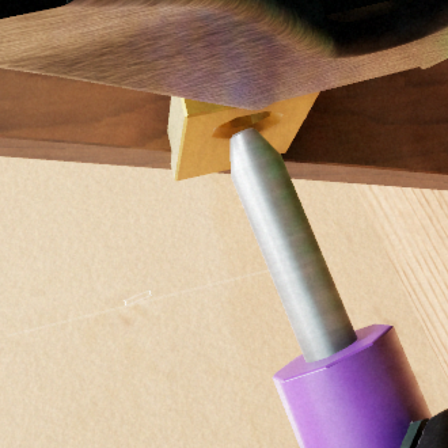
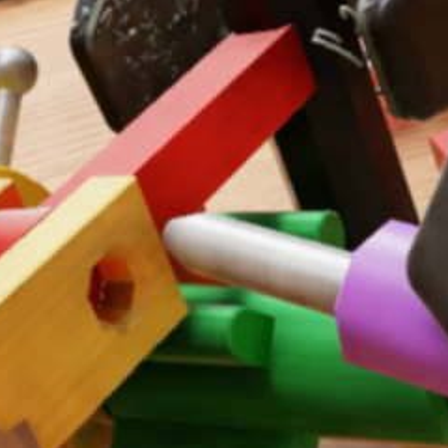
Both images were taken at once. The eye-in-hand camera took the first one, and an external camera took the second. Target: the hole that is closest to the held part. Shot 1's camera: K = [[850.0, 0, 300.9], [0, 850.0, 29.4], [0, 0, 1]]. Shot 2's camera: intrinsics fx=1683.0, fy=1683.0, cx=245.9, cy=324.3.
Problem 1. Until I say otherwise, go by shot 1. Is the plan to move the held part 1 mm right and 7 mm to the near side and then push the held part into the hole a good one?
Not yet. That move goes the wrong way. Swing the held part's rear end 8° left and 10° to the near side, pivoting on its leading end. Shift the held part 1 mm right and 7 mm to the far side. Then guide it straight in.
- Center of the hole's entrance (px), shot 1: (247, 125)
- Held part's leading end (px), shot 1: (242, 131)
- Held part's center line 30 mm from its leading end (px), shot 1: (350, 396)
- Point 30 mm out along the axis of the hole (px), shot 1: (315, 386)
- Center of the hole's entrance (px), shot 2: (119, 289)
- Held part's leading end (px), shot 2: (170, 233)
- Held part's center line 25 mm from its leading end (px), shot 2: (379, 295)
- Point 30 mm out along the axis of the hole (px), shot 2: (386, 296)
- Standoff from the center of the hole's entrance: 3 mm
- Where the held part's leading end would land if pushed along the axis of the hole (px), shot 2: (149, 233)
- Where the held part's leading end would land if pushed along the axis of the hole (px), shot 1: (236, 109)
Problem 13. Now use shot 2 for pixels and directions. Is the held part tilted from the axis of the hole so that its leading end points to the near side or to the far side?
Far side
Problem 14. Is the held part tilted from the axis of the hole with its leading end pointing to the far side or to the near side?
Far side
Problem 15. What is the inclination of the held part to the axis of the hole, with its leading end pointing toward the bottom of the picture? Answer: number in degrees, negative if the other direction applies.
-13
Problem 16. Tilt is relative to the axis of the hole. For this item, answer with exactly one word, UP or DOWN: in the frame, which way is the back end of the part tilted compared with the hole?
DOWN
